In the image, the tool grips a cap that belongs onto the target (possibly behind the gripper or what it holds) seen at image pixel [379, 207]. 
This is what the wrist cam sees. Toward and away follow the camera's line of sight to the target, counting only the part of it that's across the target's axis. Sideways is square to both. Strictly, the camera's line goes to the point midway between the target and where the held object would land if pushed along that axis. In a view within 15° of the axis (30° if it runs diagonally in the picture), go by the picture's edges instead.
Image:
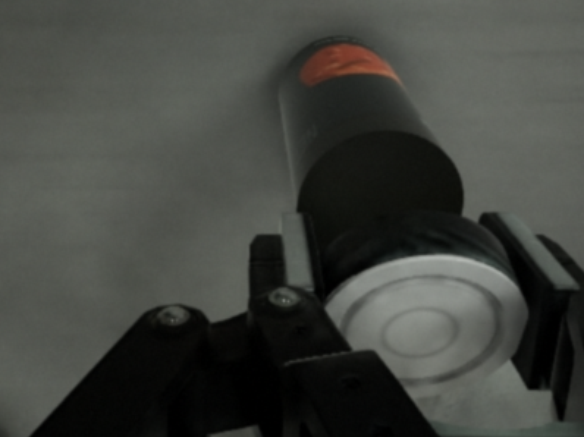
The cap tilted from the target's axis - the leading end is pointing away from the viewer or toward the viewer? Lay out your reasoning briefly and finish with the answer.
If it were straight, the cap would be seen about 36° from end-on
It's seen about 47° from end-on
Its rear end leans 47 - 36 = 11° away from the viewer, so its leading end points toward the viewer
=> toward

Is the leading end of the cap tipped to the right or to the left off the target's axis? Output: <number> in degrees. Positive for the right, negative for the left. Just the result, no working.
+5

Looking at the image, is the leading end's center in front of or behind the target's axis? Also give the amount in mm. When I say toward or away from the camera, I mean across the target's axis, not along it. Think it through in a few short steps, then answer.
Leading end at [407, 285], target at [379, 207]
Gap along the axis ≈ 31.0 mm
Pushed straight on, it lands at [380, 213]
Its miss has a component of 5.9 px away from the viewer
Scale that way ≈ 3.61 px/mm
Offset = 5.9 / 3.61 = 1.6 mm
=> 1.6 mm behind
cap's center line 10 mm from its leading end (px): [416, 322]
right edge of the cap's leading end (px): [508, 258]
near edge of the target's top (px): [352, 135]
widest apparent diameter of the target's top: 168 px
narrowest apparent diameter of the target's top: 144 px
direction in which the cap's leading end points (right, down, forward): [0.02, -0.61, 0.79]
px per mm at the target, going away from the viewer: 3.6
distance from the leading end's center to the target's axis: 1.7 mm
